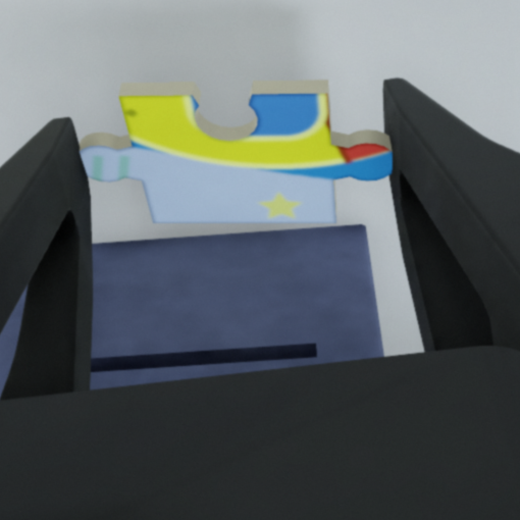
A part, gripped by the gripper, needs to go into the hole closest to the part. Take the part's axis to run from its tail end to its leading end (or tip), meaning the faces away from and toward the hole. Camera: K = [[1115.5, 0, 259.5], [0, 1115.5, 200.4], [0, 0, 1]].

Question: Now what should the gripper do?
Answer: Tilt the part's tail end 3° right and 12° away from the camera, pivoting on its leading end. Roll it 6° counterclockwise, as seen from its tail end. Move the part 14.1 mm left and 2.2 mm away from the camera. Then slide it straight in.
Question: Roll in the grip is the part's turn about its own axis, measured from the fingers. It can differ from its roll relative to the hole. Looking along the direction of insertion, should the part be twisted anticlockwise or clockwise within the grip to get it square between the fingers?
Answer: anticlockwise
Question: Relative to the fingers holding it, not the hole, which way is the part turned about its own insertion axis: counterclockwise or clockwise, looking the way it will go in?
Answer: Clockwise
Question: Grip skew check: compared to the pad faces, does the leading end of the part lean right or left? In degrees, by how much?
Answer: 0°
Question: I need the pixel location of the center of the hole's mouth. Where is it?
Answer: [179, 359]
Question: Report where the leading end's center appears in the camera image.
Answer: [244, 216]
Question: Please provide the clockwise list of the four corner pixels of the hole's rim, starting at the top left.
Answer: [44, 361], [316, 343], [317, 357], [41, 375]
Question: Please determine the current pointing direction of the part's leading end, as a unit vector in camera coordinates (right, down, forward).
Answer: [0.09, 0.63, 0.77]
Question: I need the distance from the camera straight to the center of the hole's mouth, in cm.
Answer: 19.8 cm
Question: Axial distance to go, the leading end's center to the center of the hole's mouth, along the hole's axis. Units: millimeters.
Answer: 31.5 mm
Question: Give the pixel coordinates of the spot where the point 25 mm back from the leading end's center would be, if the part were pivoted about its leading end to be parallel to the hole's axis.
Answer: [229, 81]
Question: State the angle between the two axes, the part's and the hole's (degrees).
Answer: 12°
